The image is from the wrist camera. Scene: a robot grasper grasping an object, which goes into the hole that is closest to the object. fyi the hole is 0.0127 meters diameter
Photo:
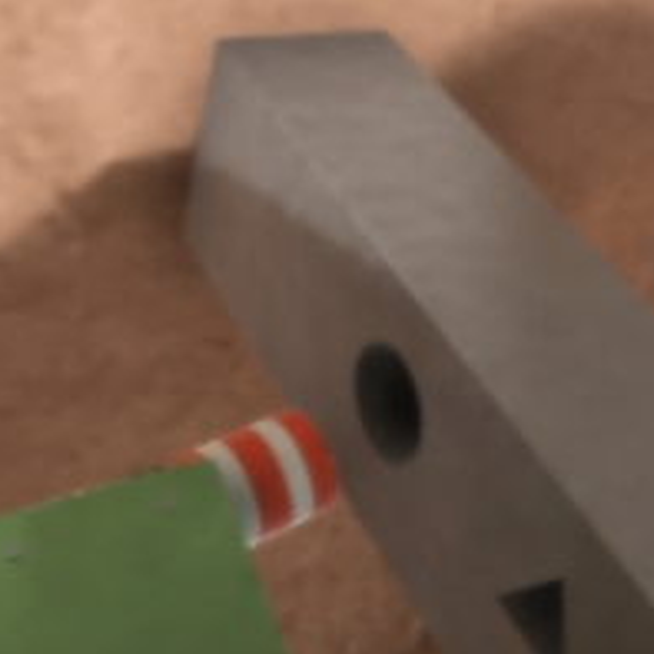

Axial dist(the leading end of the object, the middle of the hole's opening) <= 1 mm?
no
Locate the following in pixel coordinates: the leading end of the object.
x=321, y=453
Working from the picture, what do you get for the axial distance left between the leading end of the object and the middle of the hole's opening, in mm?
6.7 mm
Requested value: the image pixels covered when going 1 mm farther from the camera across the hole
4.9
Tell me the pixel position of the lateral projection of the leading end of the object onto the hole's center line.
x=328, y=418
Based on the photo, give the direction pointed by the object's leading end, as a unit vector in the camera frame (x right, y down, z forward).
[0.81, -0.28, 0.52]
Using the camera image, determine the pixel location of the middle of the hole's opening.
x=386, y=403
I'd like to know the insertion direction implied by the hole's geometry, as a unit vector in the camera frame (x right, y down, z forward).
[0.82, -0.12, 0.55]
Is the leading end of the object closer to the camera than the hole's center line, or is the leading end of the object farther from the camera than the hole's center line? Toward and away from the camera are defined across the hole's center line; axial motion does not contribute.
farther
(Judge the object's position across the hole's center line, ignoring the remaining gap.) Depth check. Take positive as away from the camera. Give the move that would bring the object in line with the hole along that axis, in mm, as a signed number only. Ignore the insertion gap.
-3.2
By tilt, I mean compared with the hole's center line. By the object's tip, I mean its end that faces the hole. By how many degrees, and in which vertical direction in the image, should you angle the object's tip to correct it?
9° down
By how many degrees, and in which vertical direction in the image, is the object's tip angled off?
9° up
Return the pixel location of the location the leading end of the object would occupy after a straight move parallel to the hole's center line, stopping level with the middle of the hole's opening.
x=379, y=438
